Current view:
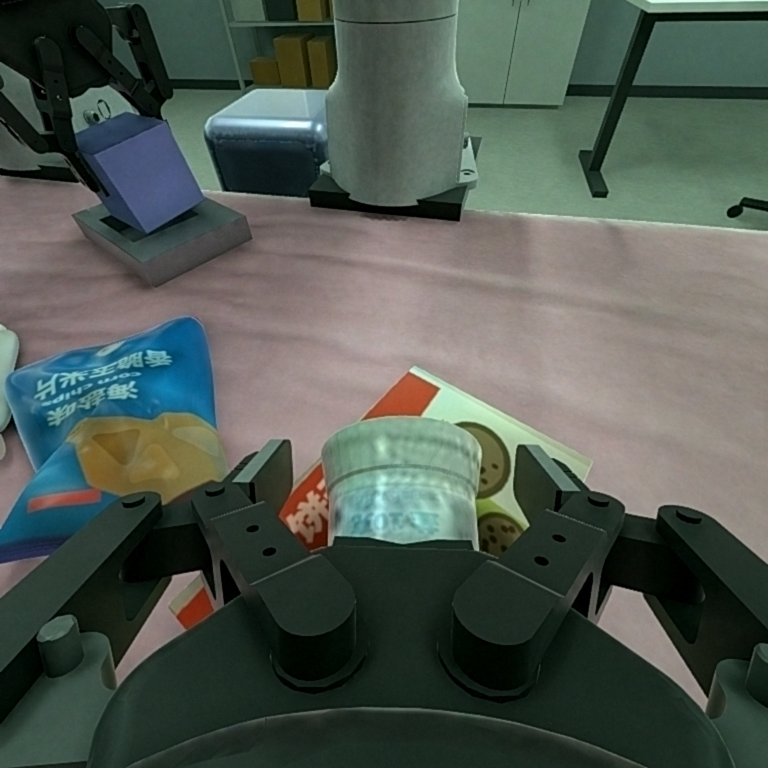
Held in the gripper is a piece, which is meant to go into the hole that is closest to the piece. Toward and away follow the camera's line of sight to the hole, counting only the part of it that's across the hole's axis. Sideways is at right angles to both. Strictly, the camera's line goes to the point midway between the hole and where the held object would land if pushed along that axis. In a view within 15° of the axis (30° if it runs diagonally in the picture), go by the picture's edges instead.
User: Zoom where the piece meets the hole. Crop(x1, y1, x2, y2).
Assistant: crop(60, 80, 280, 300)
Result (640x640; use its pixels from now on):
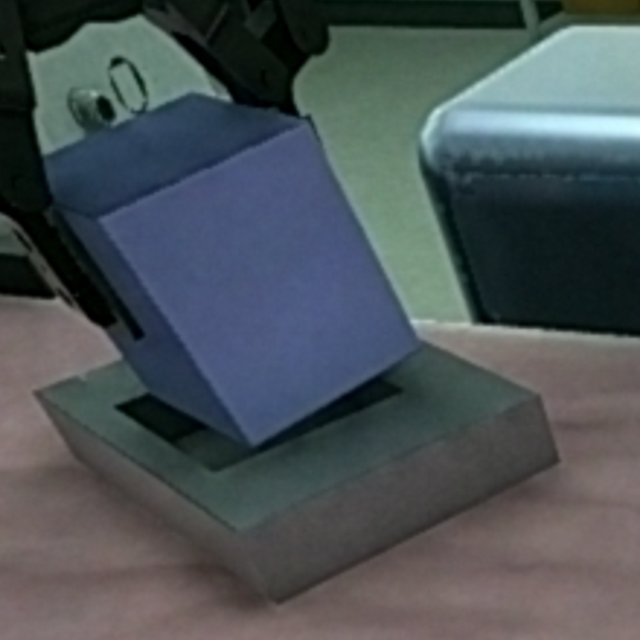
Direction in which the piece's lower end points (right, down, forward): [0.13, 0.59, 0.79]
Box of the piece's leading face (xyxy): [149, 304, 425, 450]
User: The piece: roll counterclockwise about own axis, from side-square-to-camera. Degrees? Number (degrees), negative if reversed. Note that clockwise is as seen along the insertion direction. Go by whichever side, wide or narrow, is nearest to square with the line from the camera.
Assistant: 17.2
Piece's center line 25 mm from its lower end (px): (240, 296)
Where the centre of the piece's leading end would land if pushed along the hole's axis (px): (295, 390)
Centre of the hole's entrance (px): (259, 398)
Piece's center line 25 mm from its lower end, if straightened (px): (249, 293)
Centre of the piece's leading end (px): (286, 371)
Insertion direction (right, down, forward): [0.03, 0.65, 0.76]
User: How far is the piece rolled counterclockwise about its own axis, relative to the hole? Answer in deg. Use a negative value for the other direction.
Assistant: 0.9
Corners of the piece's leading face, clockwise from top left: (149, 394), (315, 304), (425, 348), (252, 450)
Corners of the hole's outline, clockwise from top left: (111, 406), (296, 335), (405, 390), (214, 473)
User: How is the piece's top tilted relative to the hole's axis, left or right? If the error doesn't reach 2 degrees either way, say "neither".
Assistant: Left
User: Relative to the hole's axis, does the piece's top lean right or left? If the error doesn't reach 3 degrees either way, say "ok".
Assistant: Left
